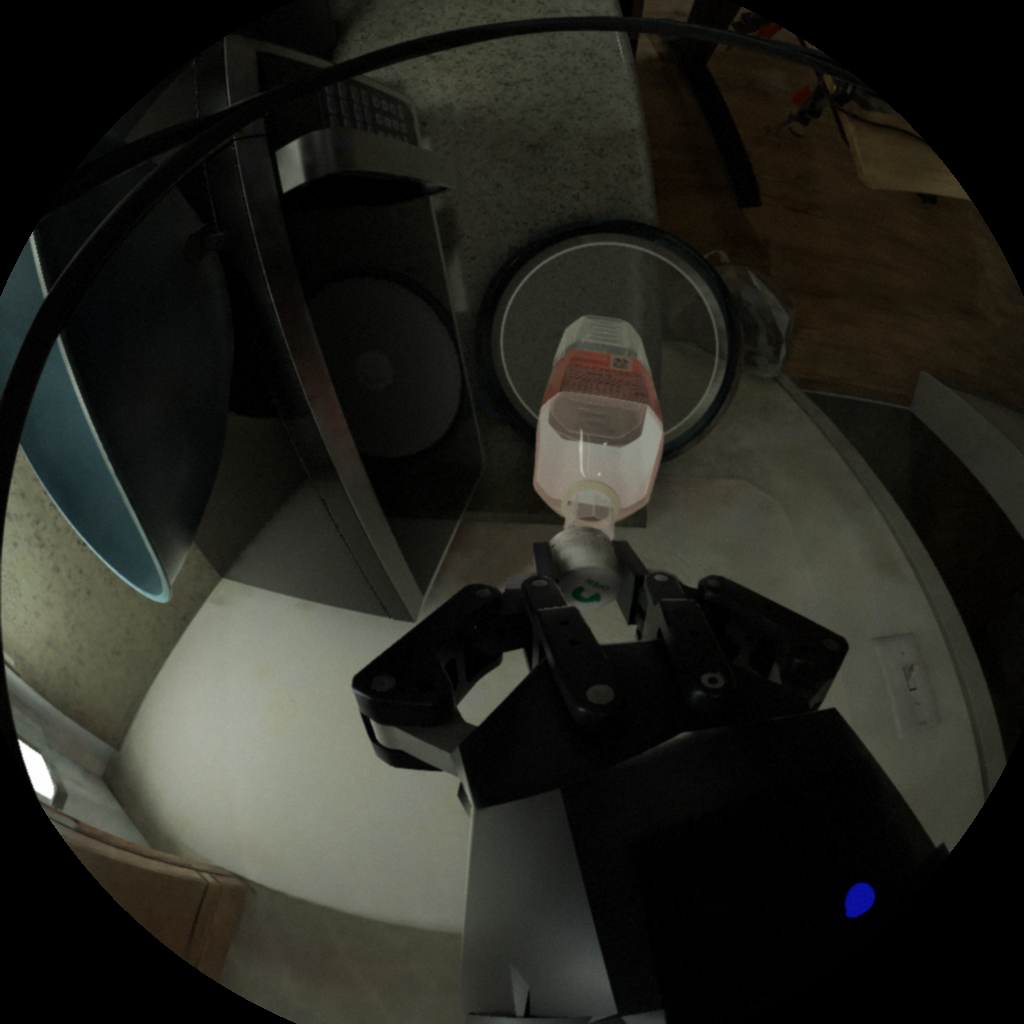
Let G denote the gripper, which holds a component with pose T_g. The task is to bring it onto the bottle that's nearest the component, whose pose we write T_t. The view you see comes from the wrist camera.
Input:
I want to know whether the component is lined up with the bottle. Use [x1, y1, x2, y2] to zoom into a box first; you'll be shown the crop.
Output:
[510, 470, 660, 620]
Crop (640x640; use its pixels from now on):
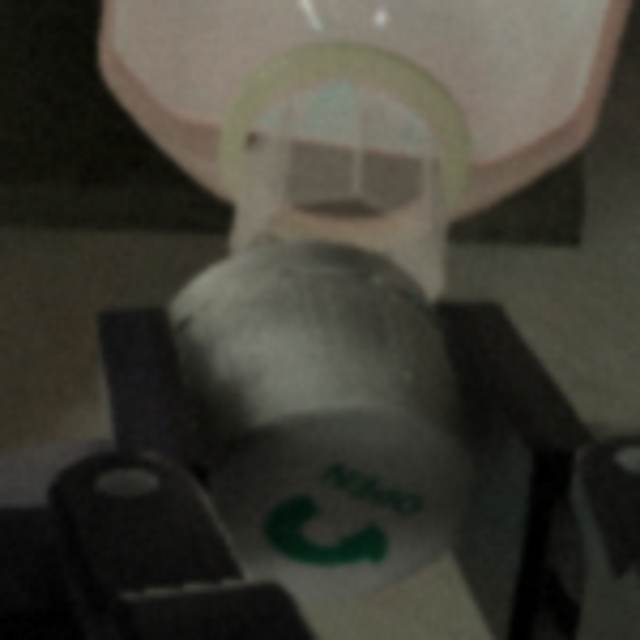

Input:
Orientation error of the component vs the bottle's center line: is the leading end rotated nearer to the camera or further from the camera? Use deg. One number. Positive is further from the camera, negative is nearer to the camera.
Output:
4

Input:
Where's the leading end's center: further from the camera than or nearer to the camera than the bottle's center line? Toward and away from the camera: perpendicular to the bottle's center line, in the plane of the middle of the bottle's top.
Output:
Nearer

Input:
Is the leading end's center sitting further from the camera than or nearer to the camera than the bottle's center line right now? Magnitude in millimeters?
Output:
4.9 mm nearer

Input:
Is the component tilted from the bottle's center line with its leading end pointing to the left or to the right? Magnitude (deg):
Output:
13° left

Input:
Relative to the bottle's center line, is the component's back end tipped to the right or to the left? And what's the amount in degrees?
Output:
13° right

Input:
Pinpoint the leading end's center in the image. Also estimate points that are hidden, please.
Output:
(291, 350)

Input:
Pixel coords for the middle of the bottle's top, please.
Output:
(338, 269)

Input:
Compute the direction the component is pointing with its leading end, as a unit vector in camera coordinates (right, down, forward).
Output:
[-0.01, -0.61, 0.79]

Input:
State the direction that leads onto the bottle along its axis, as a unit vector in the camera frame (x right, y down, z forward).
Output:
[0.21, -0.65, 0.73]

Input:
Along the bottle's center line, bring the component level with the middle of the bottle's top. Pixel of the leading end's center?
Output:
(305, 234)
